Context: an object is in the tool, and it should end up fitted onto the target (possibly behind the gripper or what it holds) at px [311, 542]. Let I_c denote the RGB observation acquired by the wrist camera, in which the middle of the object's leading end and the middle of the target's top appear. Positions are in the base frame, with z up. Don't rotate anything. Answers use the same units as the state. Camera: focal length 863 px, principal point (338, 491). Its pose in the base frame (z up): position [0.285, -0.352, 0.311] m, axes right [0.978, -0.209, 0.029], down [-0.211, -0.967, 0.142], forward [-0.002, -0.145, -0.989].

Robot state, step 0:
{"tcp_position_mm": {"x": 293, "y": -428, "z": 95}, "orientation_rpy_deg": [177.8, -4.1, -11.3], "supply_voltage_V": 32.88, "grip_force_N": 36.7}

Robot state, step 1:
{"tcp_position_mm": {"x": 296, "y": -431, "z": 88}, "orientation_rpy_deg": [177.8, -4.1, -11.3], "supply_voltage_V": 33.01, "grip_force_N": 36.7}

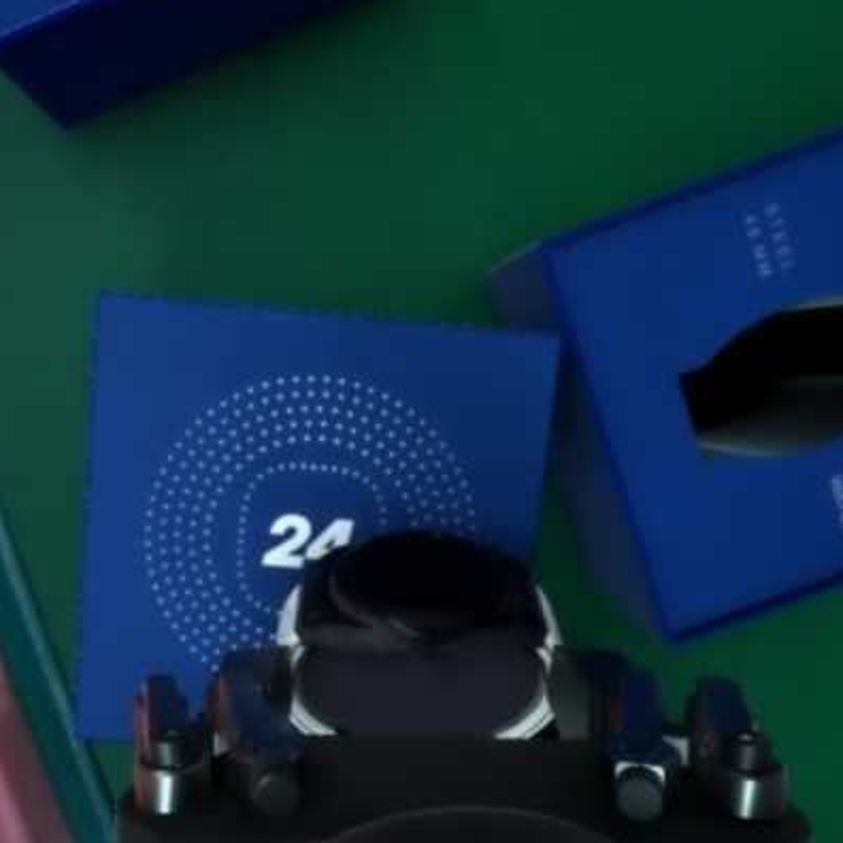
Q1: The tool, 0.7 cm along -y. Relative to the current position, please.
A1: {"x": 0, "y": -7, "z": 0}

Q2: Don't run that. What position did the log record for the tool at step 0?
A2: {"x": 293, "y": -428, "z": 95}

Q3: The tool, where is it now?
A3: {"x": 296, "y": -431, "z": 88}
